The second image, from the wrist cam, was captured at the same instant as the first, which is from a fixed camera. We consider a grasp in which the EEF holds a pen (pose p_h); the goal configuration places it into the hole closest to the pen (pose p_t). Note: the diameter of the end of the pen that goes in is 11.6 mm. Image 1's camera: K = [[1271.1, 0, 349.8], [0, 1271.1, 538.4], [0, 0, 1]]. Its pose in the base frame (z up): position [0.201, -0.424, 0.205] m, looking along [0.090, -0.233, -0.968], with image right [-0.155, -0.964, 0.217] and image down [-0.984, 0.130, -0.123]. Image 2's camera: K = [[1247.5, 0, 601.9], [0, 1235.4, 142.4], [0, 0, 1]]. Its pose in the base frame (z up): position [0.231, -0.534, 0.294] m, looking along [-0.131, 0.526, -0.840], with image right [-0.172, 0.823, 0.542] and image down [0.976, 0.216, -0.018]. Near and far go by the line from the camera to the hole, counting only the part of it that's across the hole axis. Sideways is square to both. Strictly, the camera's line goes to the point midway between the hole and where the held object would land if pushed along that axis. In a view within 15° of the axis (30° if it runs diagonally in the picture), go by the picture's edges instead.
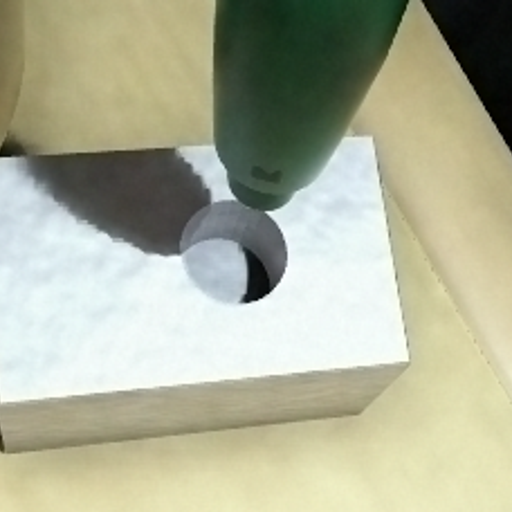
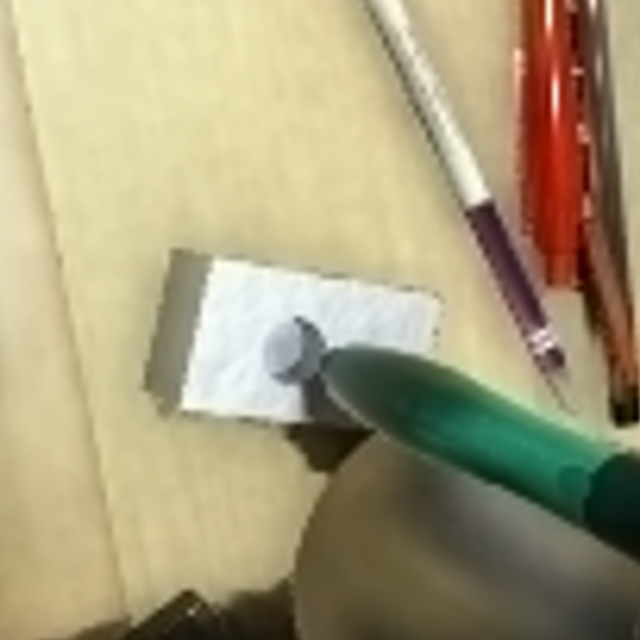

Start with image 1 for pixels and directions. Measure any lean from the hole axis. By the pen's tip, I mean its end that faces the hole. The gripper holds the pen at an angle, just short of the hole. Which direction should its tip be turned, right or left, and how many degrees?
Left, 3 degrees

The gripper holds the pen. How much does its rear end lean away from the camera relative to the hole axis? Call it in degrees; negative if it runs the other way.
+1
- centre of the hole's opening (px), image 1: (234, 251)
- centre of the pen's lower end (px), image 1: (261, 183)
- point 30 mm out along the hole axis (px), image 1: (275, 141)
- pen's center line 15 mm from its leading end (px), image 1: (280, 109)
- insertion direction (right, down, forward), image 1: [-0.22, 0.12, 0.97]
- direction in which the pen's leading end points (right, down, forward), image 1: [-0.18, 0.16, 0.97]
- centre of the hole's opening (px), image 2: (294, 351)
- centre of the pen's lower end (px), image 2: (335, 364)
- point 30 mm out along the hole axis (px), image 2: (353, 373)
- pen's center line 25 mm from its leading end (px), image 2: (395, 392)
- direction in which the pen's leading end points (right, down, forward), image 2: [-0.56, -0.03, 0.83]
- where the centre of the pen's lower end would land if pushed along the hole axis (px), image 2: (295, 349)
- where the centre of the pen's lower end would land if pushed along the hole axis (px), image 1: (233, 255)
